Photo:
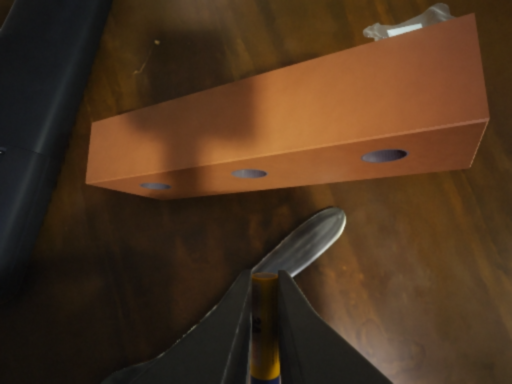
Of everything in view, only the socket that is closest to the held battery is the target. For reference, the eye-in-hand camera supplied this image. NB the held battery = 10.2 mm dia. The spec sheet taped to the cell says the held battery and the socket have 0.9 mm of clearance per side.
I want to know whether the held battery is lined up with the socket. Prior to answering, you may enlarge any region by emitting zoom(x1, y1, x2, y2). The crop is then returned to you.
zoom(110, 114, 380, 384)
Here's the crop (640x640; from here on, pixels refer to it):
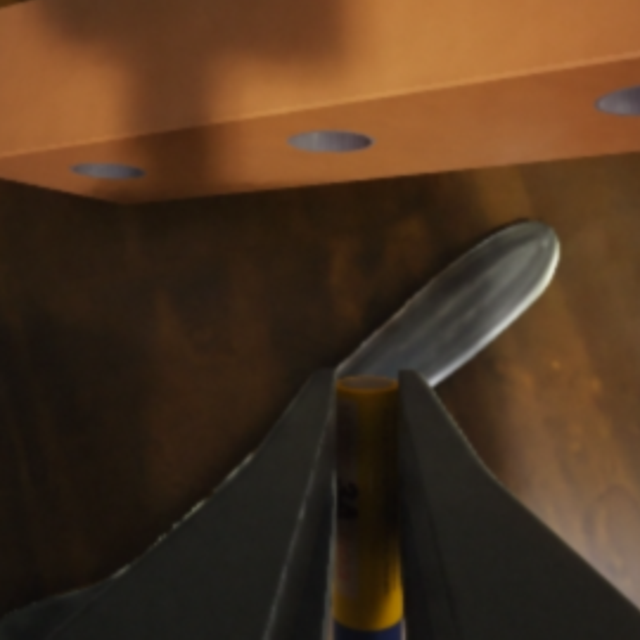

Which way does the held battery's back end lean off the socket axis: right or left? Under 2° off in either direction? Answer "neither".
neither

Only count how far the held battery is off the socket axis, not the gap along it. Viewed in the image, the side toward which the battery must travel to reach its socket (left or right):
Left

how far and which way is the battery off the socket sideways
5.3 mm right

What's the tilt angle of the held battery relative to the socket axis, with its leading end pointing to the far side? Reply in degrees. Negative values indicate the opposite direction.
-10

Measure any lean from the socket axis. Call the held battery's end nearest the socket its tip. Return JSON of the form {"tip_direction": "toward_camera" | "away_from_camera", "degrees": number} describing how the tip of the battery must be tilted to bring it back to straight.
{"tip_direction": "away_from_camera", "degrees": 10}
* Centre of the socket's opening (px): (331, 142)
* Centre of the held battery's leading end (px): (366, 382)
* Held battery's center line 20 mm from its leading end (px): (367, 519)
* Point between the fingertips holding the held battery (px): (367, 402)
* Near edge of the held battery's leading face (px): (367, 390)
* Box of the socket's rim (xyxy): [291, 131, 371, 151]
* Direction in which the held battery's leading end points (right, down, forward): [0.00, -1.00, 0.02]
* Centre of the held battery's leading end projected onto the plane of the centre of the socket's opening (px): (366, 150)
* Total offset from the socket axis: 7.5 mm
